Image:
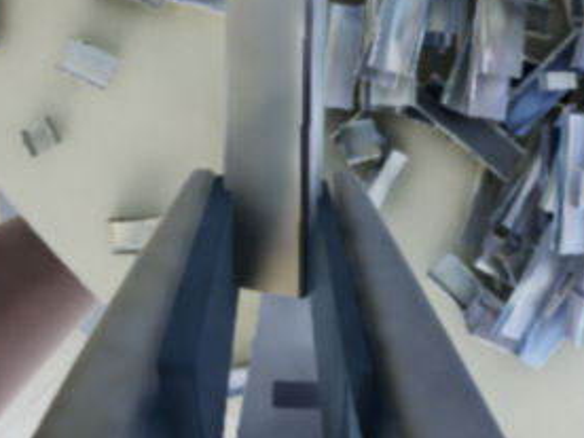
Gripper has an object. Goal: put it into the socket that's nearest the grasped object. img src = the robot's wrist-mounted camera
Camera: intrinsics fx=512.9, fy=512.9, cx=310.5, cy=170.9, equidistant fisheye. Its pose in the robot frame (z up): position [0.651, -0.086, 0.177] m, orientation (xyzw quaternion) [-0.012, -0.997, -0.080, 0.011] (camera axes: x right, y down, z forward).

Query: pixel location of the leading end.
(271, 284)
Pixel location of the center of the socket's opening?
(316, 395)
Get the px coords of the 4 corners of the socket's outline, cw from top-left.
(272, 380), (359, 382), (364, 409), (270, 407)
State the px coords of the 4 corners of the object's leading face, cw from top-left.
(223, 284), (242, 271), (319, 284), (304, 299)
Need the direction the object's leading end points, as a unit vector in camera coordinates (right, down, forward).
[-0.02, 0.99, 0.15]
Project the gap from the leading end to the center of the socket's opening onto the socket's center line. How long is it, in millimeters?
19 mm
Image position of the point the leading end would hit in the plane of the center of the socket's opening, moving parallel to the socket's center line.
(269, 394)
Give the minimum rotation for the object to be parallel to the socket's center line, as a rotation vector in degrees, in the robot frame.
[0, 0, -1]
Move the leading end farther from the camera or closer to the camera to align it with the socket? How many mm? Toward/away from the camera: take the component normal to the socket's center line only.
0 mm
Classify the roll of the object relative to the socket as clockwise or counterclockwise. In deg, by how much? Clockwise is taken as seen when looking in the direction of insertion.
21.3 degrees clockwise
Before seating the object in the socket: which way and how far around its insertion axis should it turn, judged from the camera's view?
counterclockwise 21.3°
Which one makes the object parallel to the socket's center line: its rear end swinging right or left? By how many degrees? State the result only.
0.9 degrees right
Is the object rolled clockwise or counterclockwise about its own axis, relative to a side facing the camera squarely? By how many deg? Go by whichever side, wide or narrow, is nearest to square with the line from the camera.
24.3 degrees clockwise
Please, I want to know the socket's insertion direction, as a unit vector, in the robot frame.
[0.06, 1.00, 0.00]
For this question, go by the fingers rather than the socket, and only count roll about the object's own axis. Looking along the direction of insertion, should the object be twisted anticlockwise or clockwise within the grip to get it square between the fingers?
anticlockwise
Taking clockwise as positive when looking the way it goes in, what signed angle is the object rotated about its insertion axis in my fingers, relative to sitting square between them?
23.7°
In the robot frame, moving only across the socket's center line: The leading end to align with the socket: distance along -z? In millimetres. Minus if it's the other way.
0
